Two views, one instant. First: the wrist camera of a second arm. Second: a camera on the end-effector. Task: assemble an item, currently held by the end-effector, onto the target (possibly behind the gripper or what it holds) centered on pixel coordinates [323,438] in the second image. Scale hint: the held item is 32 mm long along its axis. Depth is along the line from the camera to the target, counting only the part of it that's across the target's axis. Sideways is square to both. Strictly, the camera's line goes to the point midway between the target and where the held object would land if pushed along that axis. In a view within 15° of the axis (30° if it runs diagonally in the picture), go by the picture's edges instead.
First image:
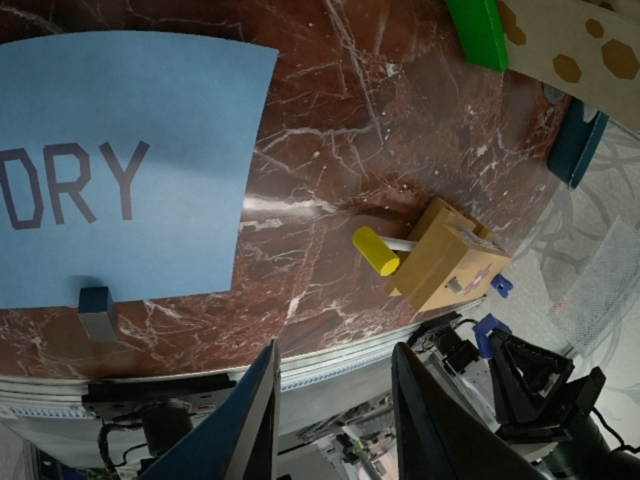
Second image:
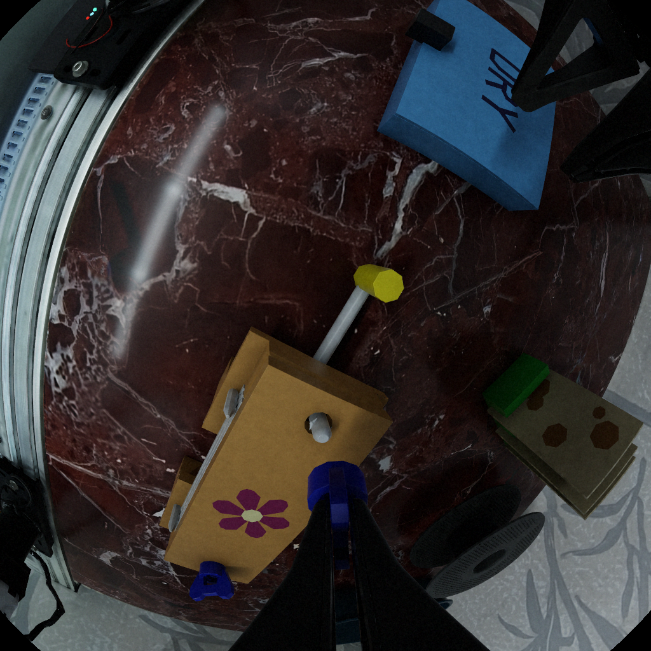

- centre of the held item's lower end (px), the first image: (480, 320)
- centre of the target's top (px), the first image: (460, 292)
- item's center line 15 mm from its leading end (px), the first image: (490, 333)
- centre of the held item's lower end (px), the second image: (336, 479)
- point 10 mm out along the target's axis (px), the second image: (327, 451)
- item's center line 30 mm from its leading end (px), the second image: (341, 544)
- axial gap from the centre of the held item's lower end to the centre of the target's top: 32.1 mm
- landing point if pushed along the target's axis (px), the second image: (322, 432)
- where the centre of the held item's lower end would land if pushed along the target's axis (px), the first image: (457, 294)

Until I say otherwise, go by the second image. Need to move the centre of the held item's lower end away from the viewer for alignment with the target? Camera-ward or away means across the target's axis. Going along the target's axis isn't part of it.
yes

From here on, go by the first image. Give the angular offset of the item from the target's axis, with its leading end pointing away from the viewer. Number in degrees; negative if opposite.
-7

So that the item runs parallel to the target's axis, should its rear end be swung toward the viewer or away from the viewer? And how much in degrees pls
toward, 7 degrees

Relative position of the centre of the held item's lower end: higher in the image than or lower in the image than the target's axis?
lower

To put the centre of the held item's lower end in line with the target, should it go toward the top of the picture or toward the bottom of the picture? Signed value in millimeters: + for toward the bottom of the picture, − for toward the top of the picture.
-3.2

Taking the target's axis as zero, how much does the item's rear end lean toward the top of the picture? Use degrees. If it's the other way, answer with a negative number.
-5
